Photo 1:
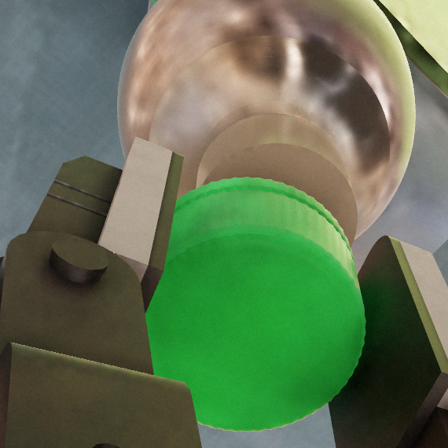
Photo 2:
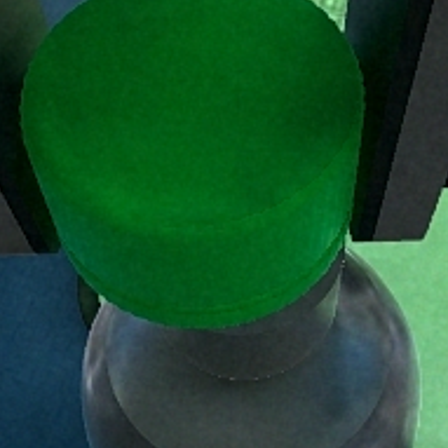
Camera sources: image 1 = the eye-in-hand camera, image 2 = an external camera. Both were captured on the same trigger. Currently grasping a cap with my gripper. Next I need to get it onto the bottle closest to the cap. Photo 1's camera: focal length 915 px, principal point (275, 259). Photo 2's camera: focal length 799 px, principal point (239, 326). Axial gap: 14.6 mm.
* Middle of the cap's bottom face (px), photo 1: (246, 276)
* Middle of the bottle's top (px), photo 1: (275, 221)
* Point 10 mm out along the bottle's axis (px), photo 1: (277, 249)
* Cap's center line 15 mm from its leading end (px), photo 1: (248, 329)
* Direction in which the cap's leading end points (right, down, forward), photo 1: [-0.05, -0.43, 0.90]
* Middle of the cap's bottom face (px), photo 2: (204, 199)
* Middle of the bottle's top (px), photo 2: (241, 239)
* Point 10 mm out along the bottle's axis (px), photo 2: (238, 192)
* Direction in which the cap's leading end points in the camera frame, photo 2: [0.03, 0.43, 0.90]
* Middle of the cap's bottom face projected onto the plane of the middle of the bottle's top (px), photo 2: (213, 266)
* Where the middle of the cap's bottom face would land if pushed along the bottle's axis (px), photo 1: (245, 233)

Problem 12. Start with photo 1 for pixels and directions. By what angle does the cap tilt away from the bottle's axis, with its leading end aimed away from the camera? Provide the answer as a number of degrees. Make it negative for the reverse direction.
0.7

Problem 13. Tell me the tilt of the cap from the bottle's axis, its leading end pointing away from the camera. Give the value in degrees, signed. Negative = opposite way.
0.7

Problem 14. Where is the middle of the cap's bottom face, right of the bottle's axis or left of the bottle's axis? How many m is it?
Left, 0.0047 m

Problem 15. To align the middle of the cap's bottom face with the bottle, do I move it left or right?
Right

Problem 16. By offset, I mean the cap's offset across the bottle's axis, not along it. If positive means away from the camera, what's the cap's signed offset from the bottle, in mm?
+1.8 mm
